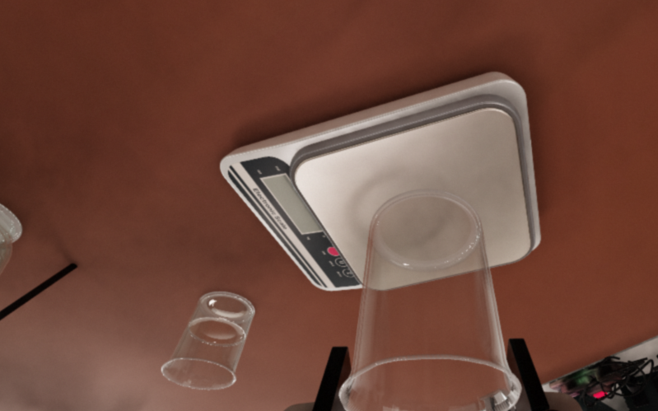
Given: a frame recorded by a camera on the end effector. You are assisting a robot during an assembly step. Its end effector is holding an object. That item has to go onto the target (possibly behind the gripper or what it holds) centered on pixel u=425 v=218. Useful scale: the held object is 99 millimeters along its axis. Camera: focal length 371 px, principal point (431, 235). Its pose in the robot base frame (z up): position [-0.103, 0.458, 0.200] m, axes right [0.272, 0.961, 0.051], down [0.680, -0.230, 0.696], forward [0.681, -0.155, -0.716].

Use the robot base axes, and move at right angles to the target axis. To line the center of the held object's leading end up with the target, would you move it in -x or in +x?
+x
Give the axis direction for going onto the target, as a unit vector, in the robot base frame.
[0.00, 0.00, -1.00]
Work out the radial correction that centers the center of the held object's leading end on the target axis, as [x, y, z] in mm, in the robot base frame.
[15.9, -4.0, 0.0]
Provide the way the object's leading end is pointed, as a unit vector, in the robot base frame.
[-0.01, 0.02, -1.00]
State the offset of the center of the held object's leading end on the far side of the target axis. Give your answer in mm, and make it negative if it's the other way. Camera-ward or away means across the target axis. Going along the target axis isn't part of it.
-16.4
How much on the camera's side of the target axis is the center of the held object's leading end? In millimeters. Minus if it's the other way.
16.4
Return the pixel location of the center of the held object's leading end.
(425, 231)
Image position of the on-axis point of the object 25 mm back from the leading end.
(426, 263)
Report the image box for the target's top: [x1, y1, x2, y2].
[281, 99, 534, 294]
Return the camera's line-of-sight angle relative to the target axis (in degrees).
42
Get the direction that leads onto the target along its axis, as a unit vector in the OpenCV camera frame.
[-0.05, -0.70, 0.72]
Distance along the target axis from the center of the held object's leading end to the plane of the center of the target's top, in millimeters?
30.1 mm
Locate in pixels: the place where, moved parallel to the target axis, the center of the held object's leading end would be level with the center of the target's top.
(424, 199)
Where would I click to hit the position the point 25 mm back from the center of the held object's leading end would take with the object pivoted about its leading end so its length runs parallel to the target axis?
(427, 262)
